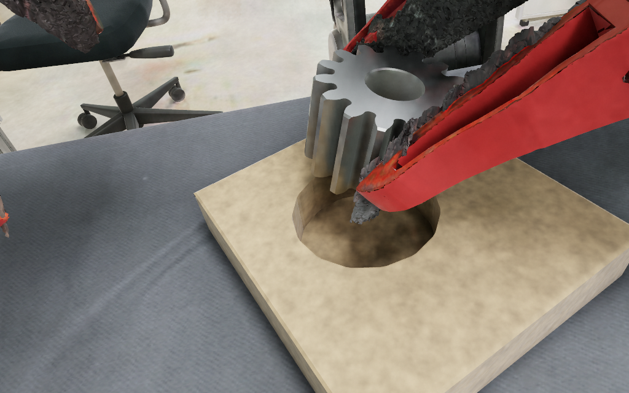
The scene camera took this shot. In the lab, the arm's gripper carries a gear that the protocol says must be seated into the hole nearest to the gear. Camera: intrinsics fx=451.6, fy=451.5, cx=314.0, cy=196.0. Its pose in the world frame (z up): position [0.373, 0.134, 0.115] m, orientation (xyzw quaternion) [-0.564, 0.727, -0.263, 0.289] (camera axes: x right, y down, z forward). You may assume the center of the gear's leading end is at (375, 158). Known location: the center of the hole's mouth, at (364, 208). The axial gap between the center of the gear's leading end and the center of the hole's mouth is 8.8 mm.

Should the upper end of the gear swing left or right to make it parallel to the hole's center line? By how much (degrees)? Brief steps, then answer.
Bottom at (375, 158)
20 mm back along its center line: (390, 100)
If it were straight, that would be at (373, 100)
The difference has a component of 17.3 px right
At about 3.81 px/mm, that's 17.3 / 3.81 = 4.5 mm
Its upper end leans asin(4.5 / 20) = 13° that way, so its bottom points left
=> 13° left
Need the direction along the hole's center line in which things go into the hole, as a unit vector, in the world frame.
[0.00, 0.00, -1.00]
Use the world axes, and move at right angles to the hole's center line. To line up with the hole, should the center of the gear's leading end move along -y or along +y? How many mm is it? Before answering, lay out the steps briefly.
Move right ≈ -3.9 mm, along [-0.25, -0.97, 0.00]
Move farther from the camera ≈ -12.1 mm, along [0.97, -0.25, 0.00]
y: -3.9 × -0.97 + -12.1 × -0.25 = 6.8 mm
=> 6.8 mm +y
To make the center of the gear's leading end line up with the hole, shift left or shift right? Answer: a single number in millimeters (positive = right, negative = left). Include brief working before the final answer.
Bottom at (375, 158), hole at (364, 208)
Gap along the axis ≈ 8.8 mm
Pushed straight in, it lands at (376, 179)
Its miss has a component of 13.2 px right
Scale that way ≈ 3.35 px/mm
Offset = 13.2 / 3.35 = 3.9 mm
=> -3.9
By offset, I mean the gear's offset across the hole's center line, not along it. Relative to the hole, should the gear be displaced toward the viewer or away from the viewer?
Toward the viewer
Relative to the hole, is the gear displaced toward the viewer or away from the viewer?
Away from the viewer
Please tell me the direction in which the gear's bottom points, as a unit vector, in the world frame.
[0.06, 0.22, -0.97]
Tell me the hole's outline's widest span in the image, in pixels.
147
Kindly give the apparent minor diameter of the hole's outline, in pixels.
106
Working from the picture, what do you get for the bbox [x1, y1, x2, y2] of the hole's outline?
[292, 161, 439, 267]
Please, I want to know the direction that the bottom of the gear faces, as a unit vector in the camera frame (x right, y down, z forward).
[-0.10, 0.70, 0.71]
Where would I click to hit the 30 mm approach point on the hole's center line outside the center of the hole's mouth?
(358, 124)
